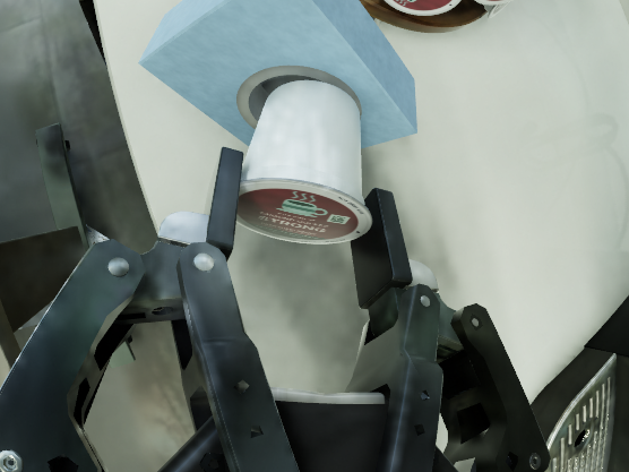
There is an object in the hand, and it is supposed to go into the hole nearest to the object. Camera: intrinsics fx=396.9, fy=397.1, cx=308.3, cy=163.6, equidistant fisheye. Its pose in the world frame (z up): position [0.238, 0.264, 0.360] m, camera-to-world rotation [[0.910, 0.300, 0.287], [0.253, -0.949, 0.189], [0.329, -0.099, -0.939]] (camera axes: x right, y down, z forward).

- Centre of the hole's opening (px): (298, 110)
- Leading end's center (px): (312, 110)
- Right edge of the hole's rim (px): (348, 118)
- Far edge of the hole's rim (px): (294, 138)
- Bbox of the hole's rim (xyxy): [248, 75, 348, 139]
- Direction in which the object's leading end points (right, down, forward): [0.14, -0.85, 0.50]
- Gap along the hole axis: 1 mm
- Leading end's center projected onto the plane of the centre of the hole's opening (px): (312, 107)
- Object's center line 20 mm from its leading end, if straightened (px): (306, 154)
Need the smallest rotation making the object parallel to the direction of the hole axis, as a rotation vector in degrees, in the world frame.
[-1, 0, 1]
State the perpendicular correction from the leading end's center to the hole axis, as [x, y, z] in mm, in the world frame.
[-4.4, -1.6, -4.1]
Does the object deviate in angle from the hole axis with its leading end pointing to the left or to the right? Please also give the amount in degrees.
1° right
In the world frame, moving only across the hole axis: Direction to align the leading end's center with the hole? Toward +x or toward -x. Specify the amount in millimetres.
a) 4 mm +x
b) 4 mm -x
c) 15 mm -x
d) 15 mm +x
b
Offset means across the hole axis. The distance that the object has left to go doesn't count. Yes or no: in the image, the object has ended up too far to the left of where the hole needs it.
No
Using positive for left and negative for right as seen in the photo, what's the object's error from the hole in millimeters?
-6 mm
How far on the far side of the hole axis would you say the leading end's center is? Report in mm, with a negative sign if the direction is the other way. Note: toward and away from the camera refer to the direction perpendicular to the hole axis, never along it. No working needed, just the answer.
-3
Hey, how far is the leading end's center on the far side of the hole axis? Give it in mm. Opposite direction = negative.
-3
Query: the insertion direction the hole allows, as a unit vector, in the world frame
[0.00, 0.93, -0.36]
